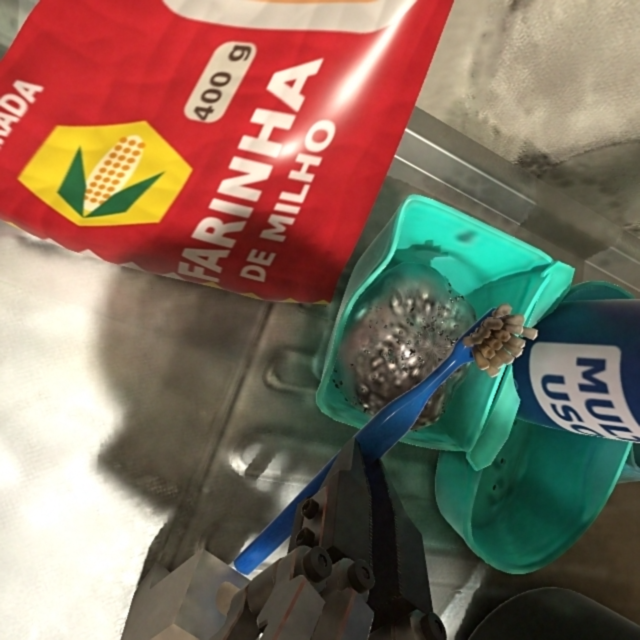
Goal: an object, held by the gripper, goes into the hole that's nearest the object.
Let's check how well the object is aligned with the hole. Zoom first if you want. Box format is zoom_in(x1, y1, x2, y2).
zoom_in(160, 460, 340, 640)
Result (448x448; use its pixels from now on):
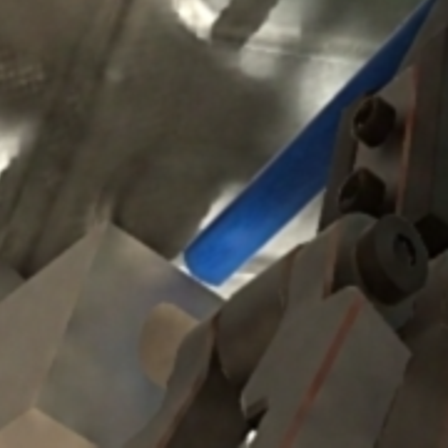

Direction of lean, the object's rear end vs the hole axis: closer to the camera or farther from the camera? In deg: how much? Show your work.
If it were straight, the object would be seen about 41° from end-on
It's seen about 50° from end-on
Its rear end leans 50 - 41 = 9° farther from the camera, so its leading end points closer to the camera
Answer: 9° farther

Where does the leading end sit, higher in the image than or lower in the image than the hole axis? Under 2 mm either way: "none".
Higher

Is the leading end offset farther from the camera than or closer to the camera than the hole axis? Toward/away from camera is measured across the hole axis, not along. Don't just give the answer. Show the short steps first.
Leading end at [198, 270], hole at [180, 353]
Gap along the axis ≈ 0.6 mm
Pushed straight in, it lands at [196, 272]
Its miss has a component of 47.4 px farther from the camera
Scale that way ≈ 5.18 px/mm
Offset = 47.4 / 5.18 = 9.2 mm
Answer: Farther

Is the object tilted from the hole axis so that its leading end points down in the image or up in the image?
Down

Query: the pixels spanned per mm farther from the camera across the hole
5.5

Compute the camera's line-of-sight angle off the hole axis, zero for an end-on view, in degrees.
39

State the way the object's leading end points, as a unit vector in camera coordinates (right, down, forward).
[-0.67, 0.72, 0.18]

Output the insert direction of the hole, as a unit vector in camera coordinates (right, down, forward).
[-0.67, 0.65, 0.36]

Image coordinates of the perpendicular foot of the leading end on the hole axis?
[183, 351]

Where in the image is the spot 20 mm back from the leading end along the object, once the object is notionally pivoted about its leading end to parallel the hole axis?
[271, 218]
